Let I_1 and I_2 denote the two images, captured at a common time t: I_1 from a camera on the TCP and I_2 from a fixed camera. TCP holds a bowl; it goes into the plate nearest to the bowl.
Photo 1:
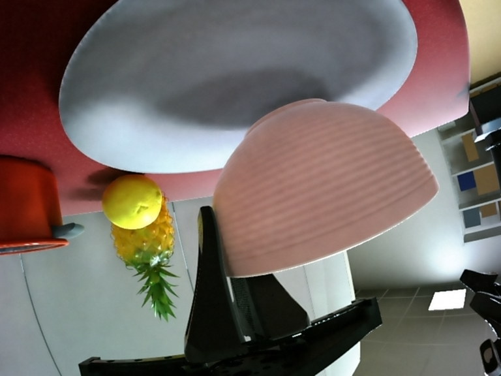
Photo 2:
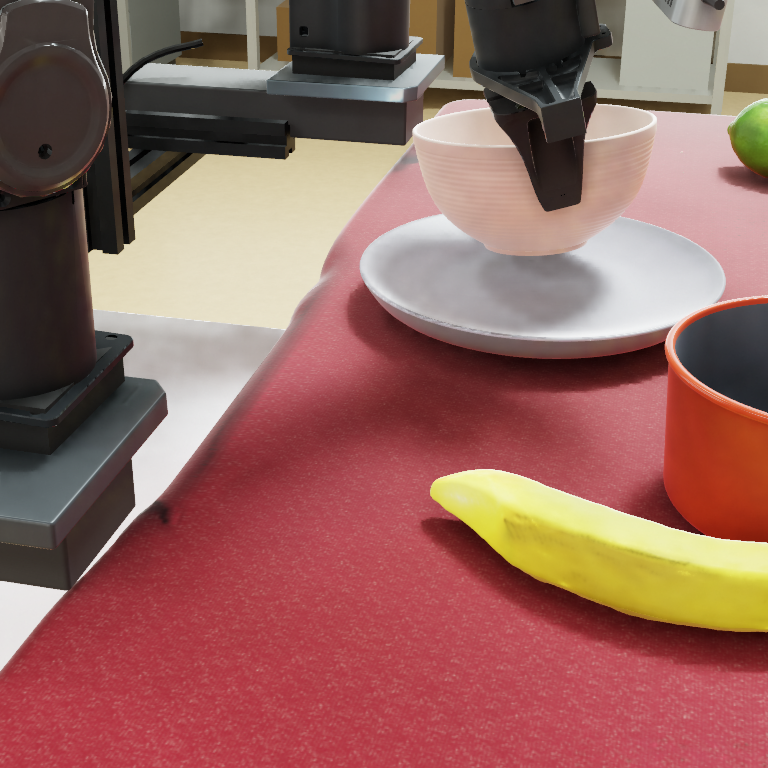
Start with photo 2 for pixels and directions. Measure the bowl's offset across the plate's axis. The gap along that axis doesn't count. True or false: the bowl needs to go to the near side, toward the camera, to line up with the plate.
True

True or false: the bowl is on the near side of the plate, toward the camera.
False

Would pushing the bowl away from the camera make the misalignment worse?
Yes

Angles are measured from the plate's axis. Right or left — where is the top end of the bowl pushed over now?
It is pushed over to the left.

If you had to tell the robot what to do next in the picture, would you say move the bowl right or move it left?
I'd say move it right.

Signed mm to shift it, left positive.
-3.4 mm

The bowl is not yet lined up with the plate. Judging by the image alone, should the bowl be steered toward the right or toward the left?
Toward the right

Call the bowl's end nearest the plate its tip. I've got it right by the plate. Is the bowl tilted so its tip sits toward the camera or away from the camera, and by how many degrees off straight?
Tip toward the camera, 5.6°
